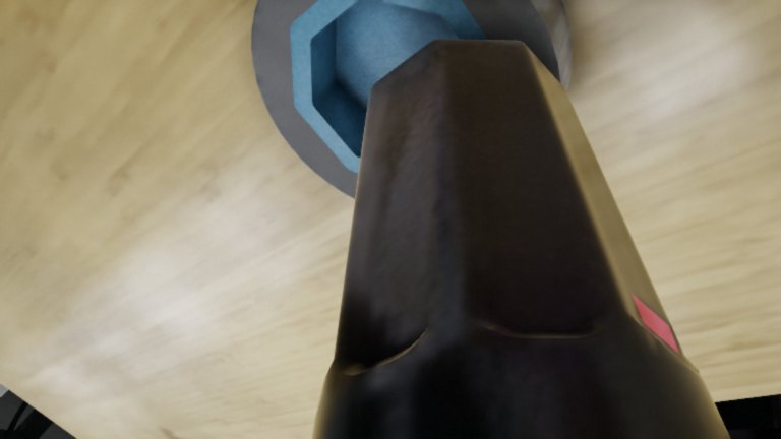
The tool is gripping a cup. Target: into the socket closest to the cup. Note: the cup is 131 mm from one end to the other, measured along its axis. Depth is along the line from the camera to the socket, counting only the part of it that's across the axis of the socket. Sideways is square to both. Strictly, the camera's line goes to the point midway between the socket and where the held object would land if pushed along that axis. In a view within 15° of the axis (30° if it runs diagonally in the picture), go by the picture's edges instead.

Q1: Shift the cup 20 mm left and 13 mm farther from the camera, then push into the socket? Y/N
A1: No. Swing the cup's tail end 24° left, pivoting on its leading end. Then make that move, and slide it straight in.
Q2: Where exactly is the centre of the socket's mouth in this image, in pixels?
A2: (394, 94)
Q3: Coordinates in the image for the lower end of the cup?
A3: (463, 116)
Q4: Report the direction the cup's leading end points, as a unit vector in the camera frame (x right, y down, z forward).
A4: [-0.02, -0.80, 0.60]
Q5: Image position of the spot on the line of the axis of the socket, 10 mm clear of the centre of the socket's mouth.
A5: (381, 111)
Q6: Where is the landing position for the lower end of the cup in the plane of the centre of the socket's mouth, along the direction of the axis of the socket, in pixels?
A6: (472, 97)
